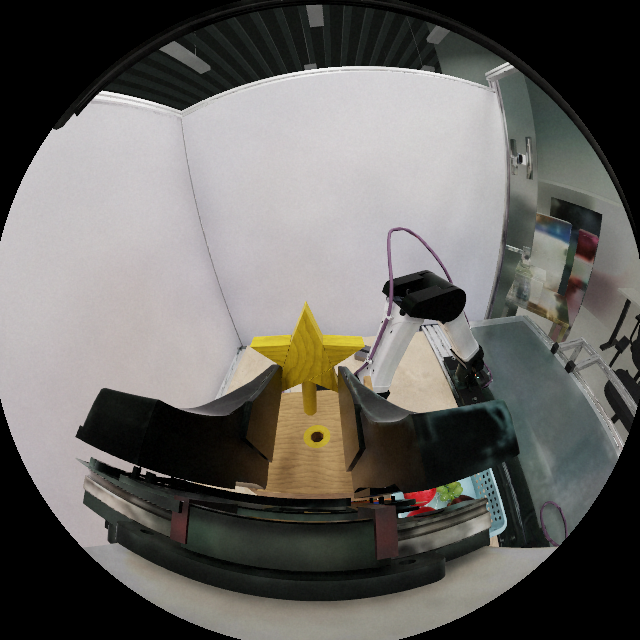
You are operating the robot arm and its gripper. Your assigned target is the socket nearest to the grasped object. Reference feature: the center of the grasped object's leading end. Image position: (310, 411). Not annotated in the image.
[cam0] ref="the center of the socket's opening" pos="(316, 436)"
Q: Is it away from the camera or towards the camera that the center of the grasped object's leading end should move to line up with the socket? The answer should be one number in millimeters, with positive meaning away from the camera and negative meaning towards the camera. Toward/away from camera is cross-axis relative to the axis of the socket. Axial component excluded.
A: -4.4

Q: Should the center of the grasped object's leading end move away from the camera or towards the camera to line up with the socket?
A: towards

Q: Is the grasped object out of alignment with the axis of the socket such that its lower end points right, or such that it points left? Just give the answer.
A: left

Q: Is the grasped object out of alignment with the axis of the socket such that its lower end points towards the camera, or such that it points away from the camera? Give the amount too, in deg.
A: towards, 1.3°

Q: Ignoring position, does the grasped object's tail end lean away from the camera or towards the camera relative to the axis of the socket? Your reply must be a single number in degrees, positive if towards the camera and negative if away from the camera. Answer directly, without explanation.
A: -1.3
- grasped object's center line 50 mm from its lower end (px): (307, 364)
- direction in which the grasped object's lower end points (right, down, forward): [0.01, 0.87, 0.49]
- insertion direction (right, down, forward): [0.13, 0.83, 0.54]
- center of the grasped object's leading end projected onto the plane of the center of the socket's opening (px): (316, 432)
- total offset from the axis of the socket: 4.5 mm
